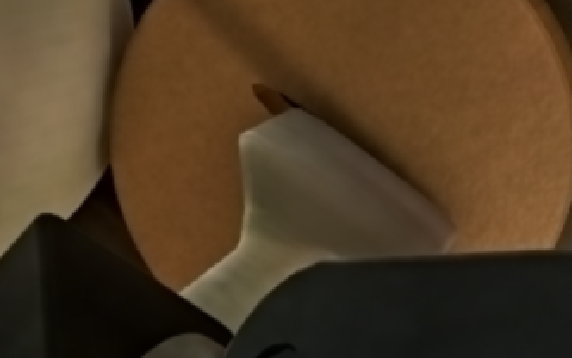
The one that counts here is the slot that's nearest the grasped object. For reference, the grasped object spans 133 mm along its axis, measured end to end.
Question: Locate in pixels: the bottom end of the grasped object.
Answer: [375, 171]
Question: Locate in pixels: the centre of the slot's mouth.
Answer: [336, 148]
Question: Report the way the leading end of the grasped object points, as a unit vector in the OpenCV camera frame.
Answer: [0.19, -0.21, 0.96]
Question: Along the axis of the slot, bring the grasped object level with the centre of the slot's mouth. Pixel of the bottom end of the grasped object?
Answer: [377, 169]
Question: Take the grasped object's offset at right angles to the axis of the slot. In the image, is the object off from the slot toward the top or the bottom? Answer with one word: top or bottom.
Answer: bottom
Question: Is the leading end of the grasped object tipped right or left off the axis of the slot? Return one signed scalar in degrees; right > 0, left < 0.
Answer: 1
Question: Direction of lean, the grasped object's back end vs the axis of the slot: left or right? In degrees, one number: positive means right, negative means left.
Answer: -1
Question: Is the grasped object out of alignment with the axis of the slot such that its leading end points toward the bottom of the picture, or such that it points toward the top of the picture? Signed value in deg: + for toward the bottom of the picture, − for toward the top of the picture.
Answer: -1
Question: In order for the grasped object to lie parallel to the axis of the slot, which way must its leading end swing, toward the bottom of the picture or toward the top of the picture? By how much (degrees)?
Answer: Down, 1°
